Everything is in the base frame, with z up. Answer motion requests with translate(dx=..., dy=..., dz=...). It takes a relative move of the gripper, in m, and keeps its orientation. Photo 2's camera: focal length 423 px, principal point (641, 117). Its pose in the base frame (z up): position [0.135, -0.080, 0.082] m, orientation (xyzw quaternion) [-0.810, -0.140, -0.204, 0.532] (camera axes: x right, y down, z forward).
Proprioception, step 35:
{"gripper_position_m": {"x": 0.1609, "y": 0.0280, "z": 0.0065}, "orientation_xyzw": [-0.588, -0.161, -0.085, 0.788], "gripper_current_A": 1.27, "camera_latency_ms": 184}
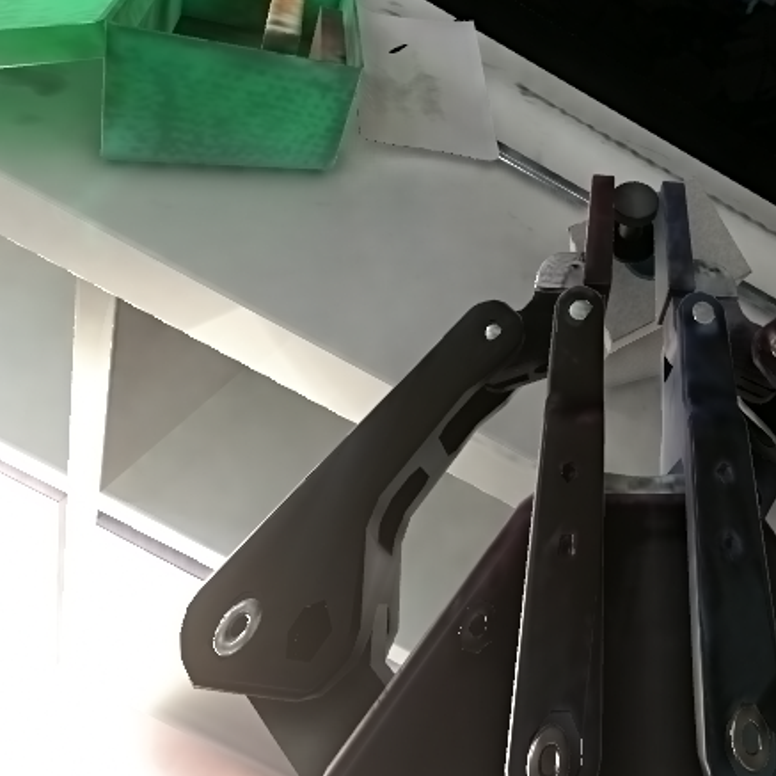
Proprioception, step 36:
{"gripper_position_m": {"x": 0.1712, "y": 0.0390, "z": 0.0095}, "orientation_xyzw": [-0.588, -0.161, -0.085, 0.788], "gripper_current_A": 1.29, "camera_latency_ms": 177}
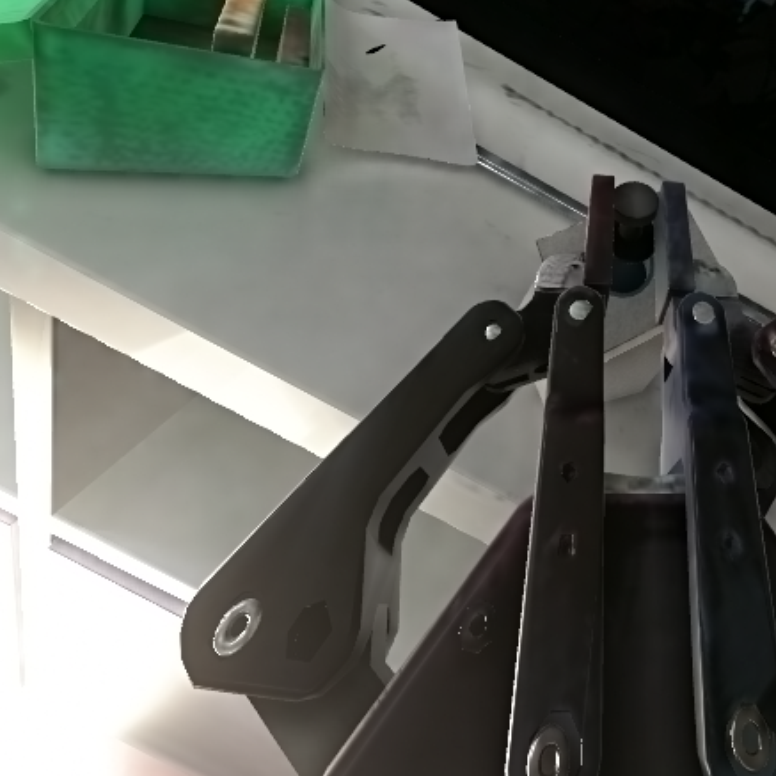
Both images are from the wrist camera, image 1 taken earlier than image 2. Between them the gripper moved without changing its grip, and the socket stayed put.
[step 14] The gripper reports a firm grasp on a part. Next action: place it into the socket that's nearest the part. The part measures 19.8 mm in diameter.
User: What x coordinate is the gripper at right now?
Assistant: 0.1712
